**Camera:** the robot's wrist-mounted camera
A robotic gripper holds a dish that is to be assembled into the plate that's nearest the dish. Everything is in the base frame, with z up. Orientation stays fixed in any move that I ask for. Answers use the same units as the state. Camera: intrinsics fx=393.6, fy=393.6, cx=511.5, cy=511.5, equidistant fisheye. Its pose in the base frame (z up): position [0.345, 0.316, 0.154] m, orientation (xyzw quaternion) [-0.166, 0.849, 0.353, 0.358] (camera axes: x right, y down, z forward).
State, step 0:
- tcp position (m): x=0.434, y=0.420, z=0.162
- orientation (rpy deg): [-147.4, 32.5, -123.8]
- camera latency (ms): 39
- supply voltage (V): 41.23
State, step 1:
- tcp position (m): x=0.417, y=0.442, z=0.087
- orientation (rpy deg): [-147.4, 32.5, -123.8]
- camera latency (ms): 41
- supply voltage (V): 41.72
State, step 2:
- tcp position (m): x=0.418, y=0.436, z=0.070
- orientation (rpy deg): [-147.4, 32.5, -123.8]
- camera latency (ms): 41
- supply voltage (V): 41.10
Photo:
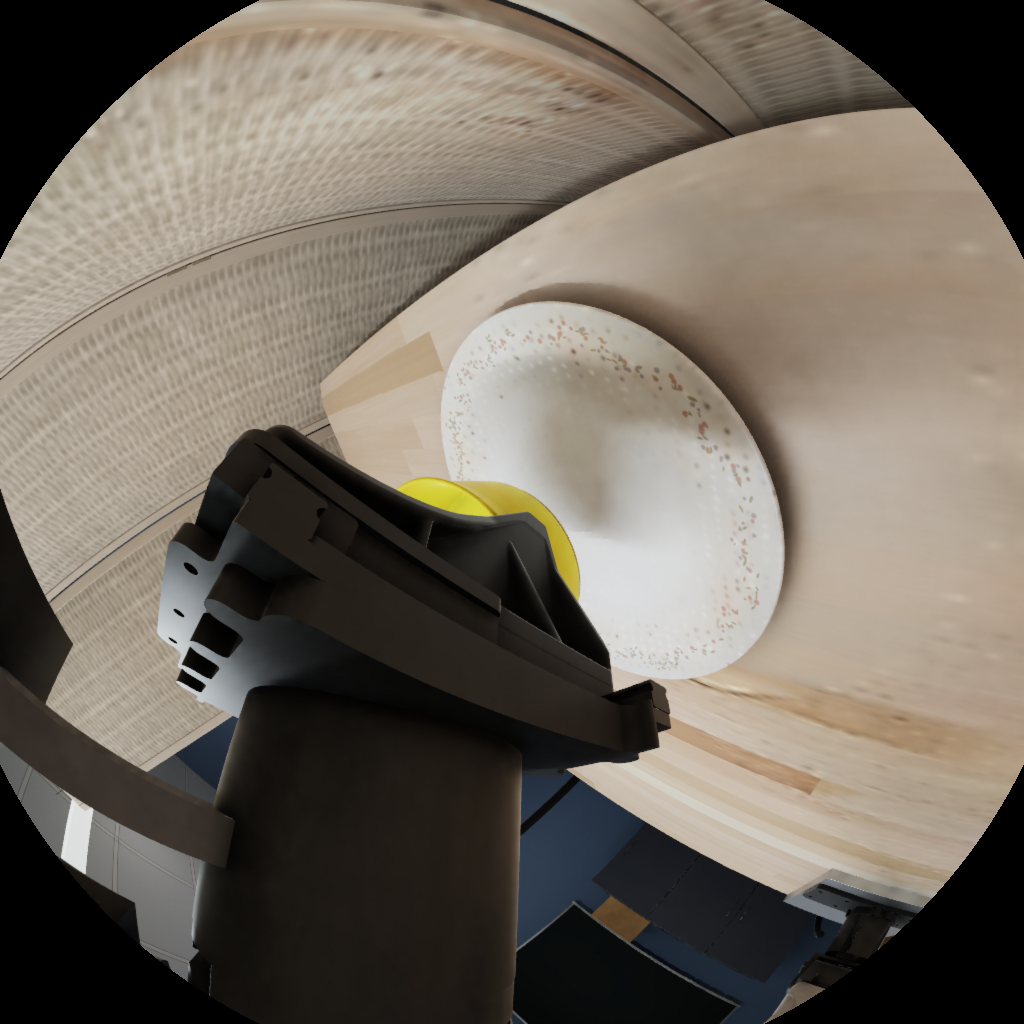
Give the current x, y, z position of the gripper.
x=0.418, y=0.436, z=0.070
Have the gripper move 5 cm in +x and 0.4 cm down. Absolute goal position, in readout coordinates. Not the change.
x=0.468, y=0.436, z=0.066
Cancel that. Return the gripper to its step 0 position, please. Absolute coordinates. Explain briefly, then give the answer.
Now at x=0.418, y=0.436, z=0.070
Move by x=0.016, y=-0.016, z=0.092
x: 0.418 + 0.016 = 0.434
y: 0.436 - 0.016 = 0.420
z: 0.070 + 0.092 = 0.162
So: x=0.434, y=0.420, z=0.162
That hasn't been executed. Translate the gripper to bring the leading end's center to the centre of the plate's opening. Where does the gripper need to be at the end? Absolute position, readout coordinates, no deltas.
x=0.414, y=0.436, z=0.022
